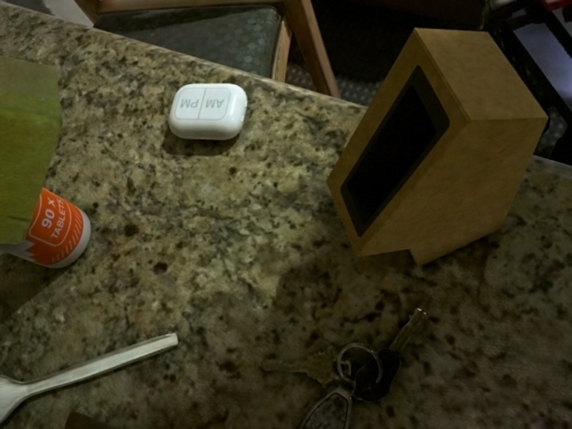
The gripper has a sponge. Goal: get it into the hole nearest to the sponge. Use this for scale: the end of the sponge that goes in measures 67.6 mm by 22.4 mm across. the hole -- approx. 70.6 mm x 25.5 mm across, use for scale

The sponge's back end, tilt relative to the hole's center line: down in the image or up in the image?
Up
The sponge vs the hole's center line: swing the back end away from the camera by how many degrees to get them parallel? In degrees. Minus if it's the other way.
+13
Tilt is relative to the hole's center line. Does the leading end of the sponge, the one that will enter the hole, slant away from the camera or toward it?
away
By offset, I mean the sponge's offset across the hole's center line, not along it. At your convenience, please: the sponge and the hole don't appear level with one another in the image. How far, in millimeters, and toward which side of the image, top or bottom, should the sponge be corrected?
Toward the bottom, 7 mm
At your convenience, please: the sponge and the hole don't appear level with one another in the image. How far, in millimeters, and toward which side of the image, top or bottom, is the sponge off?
Toward the top, 7 mm
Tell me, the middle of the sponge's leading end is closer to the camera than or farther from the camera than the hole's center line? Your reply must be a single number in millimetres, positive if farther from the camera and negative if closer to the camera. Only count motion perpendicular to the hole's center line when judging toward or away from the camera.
-7
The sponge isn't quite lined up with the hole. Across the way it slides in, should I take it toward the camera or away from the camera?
away
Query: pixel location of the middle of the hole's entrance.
(385,162)
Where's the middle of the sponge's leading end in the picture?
(40,165)
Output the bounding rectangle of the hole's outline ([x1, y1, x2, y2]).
[346, 83, 438, 227]
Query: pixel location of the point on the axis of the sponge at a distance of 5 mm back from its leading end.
(23,164)
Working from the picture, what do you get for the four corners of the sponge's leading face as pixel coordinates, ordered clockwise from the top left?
(59,67), (66,123), (25,245), (22,195)
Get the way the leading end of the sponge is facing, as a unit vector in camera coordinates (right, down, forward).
[0.80, 0.04, 0.59]
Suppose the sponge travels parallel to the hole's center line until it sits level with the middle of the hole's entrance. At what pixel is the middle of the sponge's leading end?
(393,146)
